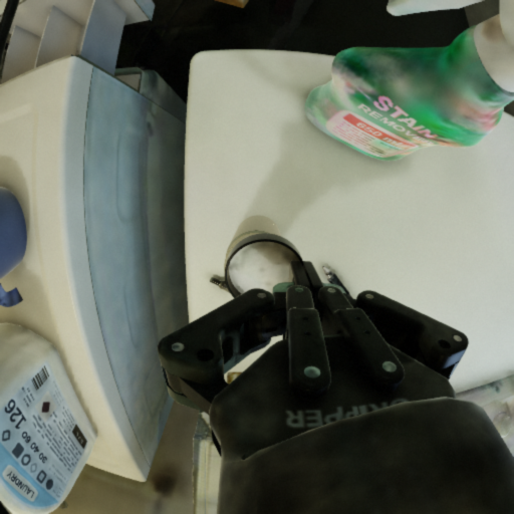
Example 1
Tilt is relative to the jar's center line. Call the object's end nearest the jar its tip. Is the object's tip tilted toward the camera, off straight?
Yes.

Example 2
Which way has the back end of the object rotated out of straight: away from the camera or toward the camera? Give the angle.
Away from the camera, 5°

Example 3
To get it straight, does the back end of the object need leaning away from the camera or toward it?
Toward the camera

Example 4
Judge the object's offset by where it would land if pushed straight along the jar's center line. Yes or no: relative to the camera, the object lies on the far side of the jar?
No

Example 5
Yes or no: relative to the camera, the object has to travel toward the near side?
No

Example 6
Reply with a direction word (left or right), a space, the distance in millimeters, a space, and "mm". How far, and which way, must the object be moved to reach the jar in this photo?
left 6 mm

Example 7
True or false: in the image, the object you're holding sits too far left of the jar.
False

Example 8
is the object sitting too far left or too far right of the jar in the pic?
too far right
